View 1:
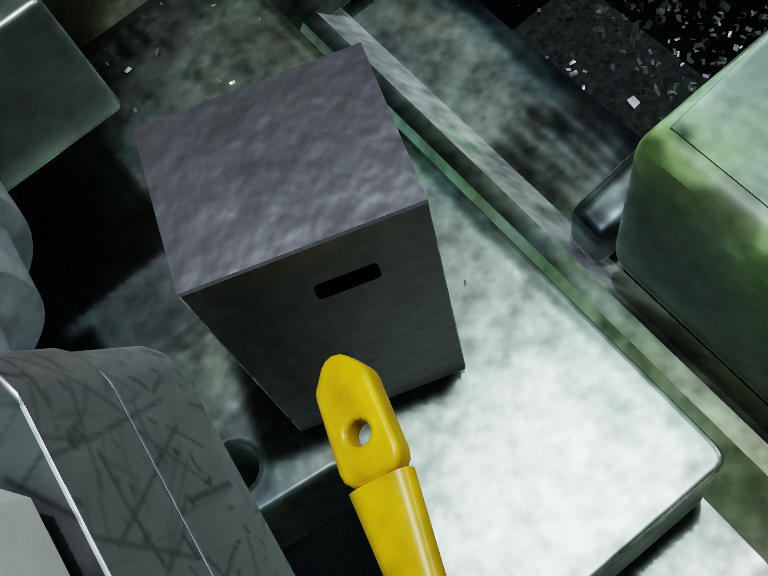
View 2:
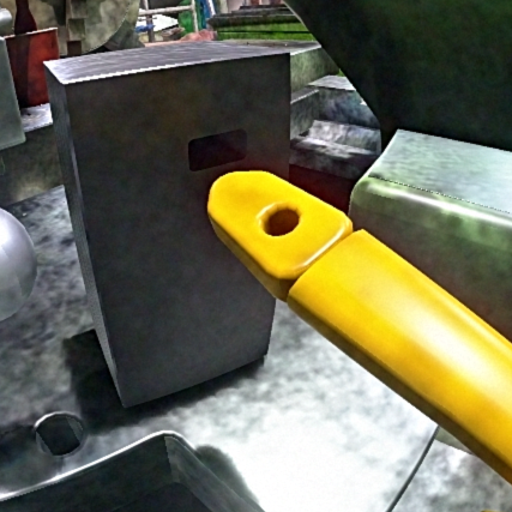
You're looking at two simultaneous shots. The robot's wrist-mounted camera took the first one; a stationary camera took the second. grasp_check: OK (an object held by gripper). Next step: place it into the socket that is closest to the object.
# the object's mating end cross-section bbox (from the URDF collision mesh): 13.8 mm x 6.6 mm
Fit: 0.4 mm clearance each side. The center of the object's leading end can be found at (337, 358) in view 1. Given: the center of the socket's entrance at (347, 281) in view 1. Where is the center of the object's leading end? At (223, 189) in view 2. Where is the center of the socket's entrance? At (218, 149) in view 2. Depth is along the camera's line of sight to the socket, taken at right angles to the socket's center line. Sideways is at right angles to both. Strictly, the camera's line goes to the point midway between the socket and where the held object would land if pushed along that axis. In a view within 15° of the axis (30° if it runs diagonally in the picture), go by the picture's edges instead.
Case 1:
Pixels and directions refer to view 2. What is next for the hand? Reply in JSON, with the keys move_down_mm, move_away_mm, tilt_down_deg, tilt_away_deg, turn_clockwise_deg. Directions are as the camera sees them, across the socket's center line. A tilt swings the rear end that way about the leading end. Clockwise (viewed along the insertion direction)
{"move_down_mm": -5.7, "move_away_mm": 4.8, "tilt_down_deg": 0, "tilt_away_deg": -1, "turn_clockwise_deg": 19}
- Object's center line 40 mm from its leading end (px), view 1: (404, 545)
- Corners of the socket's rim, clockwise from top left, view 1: (311, 286), (377, 261), (382, 276), (319, 300)
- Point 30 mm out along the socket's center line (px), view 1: (394, 409)
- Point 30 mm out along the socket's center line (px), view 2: (311, 208)
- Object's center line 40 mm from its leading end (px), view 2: (404, 328)
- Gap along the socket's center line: 15 mm
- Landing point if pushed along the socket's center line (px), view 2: (188, 161)
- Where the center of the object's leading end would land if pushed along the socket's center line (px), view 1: (316, 295)
